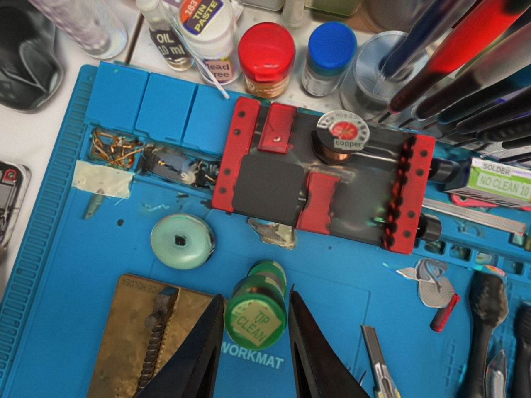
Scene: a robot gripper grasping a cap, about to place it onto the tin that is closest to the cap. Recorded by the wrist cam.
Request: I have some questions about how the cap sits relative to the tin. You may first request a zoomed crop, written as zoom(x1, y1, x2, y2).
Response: zoom(200, 240, 300, 340)
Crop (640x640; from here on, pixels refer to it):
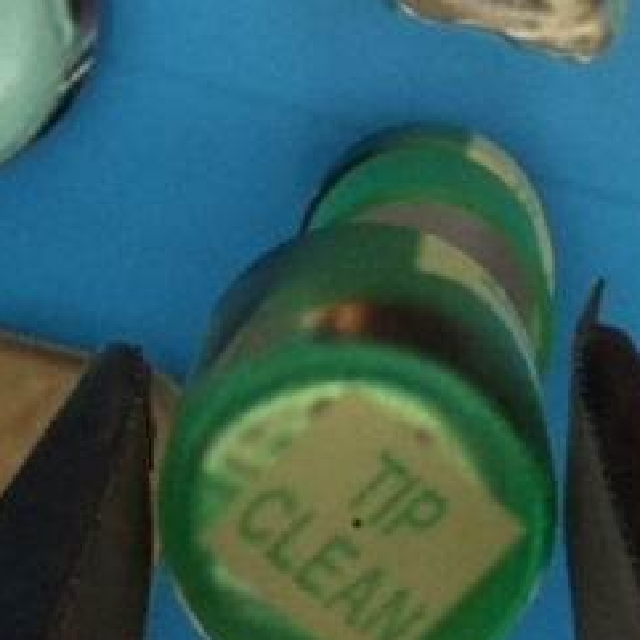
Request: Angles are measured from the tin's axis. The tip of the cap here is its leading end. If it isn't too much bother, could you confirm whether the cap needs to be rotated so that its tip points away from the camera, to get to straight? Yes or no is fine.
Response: Yes
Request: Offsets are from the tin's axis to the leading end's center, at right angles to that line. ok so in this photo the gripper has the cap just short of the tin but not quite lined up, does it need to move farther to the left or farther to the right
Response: farther to the right
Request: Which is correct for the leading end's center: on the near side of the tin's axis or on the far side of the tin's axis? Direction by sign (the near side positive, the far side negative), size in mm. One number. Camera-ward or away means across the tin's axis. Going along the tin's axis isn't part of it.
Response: -1.1
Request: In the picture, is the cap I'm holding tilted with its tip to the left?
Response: Yes
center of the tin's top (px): (418, 323)
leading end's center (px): (363, 394)
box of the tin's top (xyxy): [282, 184, 554, 465]
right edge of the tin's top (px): (554, 342)
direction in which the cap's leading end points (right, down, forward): [-0.02, -0.01, 1.00]
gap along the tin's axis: 13.4 mm
